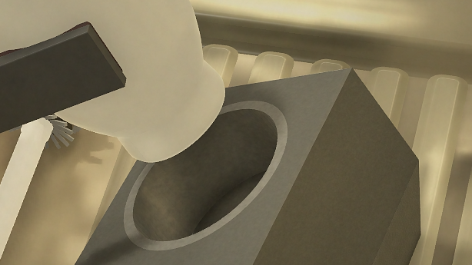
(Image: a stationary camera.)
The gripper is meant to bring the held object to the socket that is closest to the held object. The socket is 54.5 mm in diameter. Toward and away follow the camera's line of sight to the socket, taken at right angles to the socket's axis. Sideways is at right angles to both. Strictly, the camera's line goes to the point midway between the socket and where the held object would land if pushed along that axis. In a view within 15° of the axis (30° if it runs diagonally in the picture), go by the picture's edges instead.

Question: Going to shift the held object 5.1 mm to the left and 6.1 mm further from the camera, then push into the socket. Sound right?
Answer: Not yet. That move goes the wrong way. Move the held object 5.1 mm to the left and 6.1 mm nearer to the camera. Then slide it straight in.
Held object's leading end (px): (178, 118)
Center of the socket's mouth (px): (203, 173)
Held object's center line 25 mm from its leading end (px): (129, 64)
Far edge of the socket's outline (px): (176, 140)
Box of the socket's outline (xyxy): [133, 109, 277, 241]
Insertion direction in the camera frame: [0.53, 0.66, 0.53]
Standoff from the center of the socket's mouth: 17.1 mm
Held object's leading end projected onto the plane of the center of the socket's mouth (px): (209, 155)
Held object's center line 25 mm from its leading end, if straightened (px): (130, 62)
